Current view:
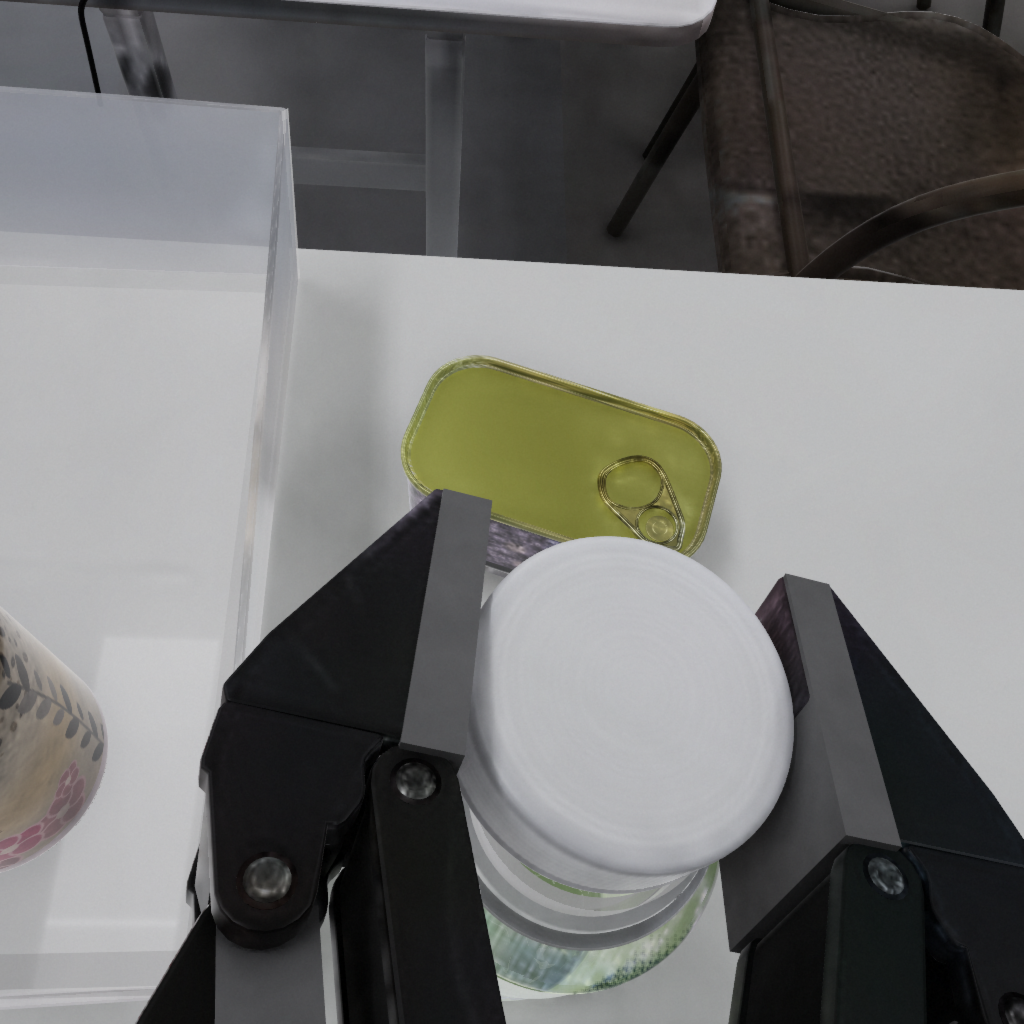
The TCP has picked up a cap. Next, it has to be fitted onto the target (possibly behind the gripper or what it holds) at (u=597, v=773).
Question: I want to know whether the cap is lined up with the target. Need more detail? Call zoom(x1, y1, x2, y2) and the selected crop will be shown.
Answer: zoom(220, 390, 810, 980)
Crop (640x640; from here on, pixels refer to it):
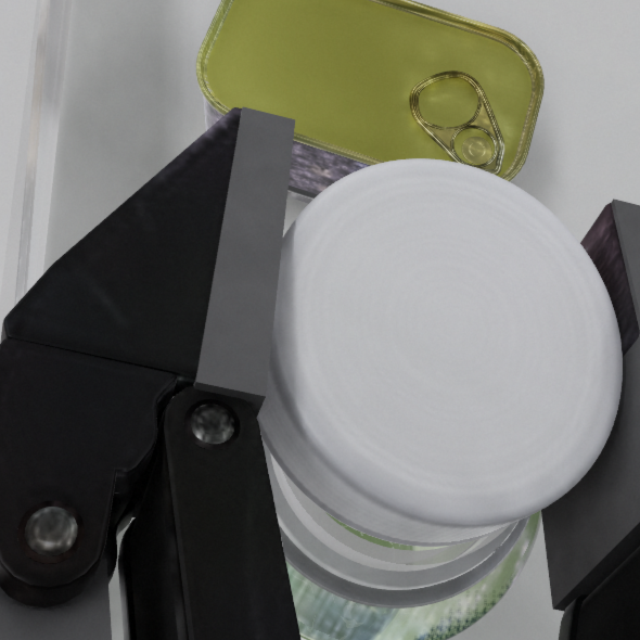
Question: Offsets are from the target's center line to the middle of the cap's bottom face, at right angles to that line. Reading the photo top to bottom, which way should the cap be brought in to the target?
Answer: Toward the bottom
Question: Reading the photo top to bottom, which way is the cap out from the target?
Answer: Toward the top
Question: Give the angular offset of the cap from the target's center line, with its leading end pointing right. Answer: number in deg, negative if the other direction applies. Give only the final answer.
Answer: -9
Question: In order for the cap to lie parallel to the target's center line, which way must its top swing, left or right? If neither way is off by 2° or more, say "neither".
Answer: left
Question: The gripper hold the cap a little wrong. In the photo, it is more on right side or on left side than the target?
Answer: Left side
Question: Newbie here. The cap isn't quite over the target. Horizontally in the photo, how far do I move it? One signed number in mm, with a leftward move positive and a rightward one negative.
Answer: -2.3 mm
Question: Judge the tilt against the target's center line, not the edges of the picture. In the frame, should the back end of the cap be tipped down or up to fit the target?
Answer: down
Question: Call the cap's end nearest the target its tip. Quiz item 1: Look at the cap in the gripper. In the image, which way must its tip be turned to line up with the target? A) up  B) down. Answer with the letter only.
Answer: A
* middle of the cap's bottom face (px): (415, 357)
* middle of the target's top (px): (409, 416)
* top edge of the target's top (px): (404, 282)
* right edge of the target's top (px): (546, 418)
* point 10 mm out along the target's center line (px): (423, 398)
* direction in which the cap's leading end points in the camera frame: [-0.24, 0.47, 0.85]
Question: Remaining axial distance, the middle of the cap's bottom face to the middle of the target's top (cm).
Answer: Unclear from nearly end-on: roughly 1.30 to 2.80 cm. A look from the side would help.
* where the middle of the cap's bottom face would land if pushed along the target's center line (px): (390, 395)
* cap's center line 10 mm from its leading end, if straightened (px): (430, 332)
